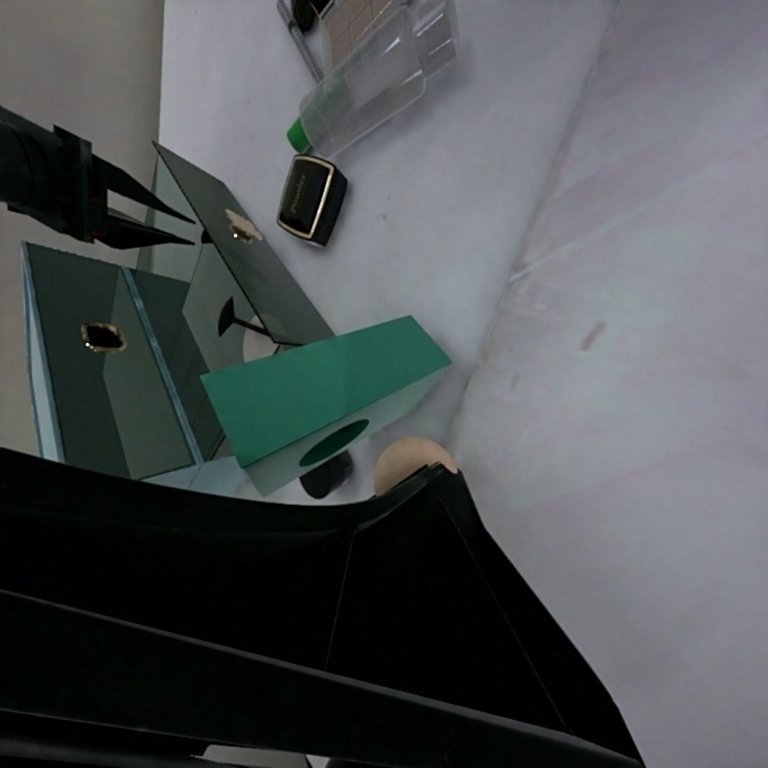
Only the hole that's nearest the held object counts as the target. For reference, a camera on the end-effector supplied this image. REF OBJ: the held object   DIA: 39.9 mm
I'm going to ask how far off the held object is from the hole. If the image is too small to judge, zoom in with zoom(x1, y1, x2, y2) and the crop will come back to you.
zoom(240, 300, 480, 540)
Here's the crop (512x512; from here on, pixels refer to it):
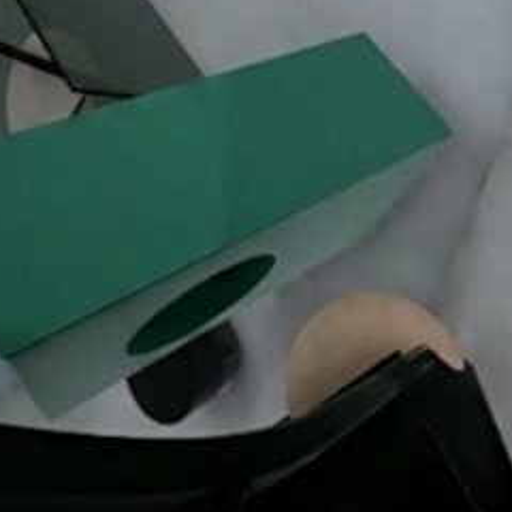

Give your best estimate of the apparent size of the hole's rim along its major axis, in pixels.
178

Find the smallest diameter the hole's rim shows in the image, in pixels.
38

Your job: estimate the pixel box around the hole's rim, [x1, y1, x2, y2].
[125, 253, 275, 355]

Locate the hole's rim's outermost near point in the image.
(186, 291)

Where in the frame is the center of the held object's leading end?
(325, 306)

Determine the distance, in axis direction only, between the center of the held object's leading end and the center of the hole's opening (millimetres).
19.8

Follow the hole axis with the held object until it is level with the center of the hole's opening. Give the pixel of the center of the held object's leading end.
(278, 239)

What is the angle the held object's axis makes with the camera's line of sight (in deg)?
85

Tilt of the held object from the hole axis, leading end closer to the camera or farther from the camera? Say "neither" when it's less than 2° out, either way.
neither

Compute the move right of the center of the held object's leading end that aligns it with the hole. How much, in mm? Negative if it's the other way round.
-24.2

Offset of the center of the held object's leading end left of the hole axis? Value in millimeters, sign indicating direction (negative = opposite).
-24.2

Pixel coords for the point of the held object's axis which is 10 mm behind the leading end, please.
(349, 344)

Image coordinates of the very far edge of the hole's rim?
(219, 315)

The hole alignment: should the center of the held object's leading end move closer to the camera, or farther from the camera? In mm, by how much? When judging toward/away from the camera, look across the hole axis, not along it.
Can't tell exactly from this view: somewhere between 6.0 mm farther and 17.0 mm farther. A closer look or another angle would help.

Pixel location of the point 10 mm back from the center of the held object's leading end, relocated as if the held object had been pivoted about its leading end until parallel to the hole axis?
(350, 343)

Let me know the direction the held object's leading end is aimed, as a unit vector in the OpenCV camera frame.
[-0.54, -0.78, 0.30]

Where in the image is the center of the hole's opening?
(205, 305)
